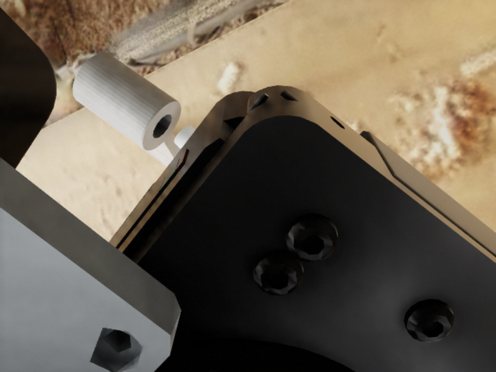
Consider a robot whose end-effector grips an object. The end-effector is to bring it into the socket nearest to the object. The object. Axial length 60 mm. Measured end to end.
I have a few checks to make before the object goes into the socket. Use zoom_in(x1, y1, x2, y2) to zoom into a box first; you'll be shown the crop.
zoom_in(130, 80, 230, 180)
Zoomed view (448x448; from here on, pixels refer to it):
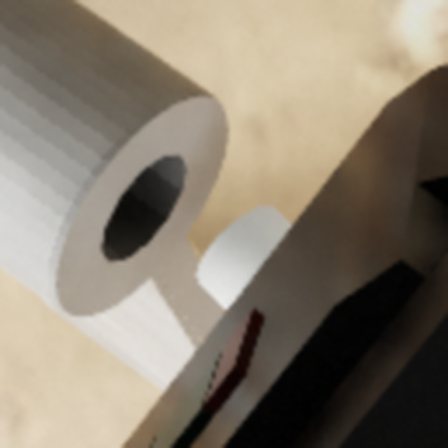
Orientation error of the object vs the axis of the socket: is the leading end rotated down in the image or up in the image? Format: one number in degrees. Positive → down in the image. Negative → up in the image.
-10
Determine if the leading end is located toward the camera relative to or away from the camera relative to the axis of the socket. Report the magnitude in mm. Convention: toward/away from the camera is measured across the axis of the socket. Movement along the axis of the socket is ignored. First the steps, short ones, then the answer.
Leading end at (237, 245), socket at (144, 208)
Gap along the axis ≈ 5.7 mm
Pushed straight in, it lands at (178, 204)
Its miss has a component of 25.1 px away from the camera
Scale that way ≈ 5.34 px/mm
Offset = 25.1 / 5.34 = 4.7 mm
=> away, 4.7 mm
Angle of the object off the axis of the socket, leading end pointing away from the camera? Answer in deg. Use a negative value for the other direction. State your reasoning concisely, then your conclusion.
Leading end at (237, 245)
10 mm back along its center line: (326, 336)
If it were straight, that would be at (341, 319)
The difference has a component of 0.4 px toward the camera
At about 4.16 px/mm, that's 0.4 / 4.16 = 0.1 mm
Its back end leans asin(0.1 / 10) = 1° that way, so its leading end points away from the camera
=> +1
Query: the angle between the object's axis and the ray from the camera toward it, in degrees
69°
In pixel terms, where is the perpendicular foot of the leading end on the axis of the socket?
(204, 251)
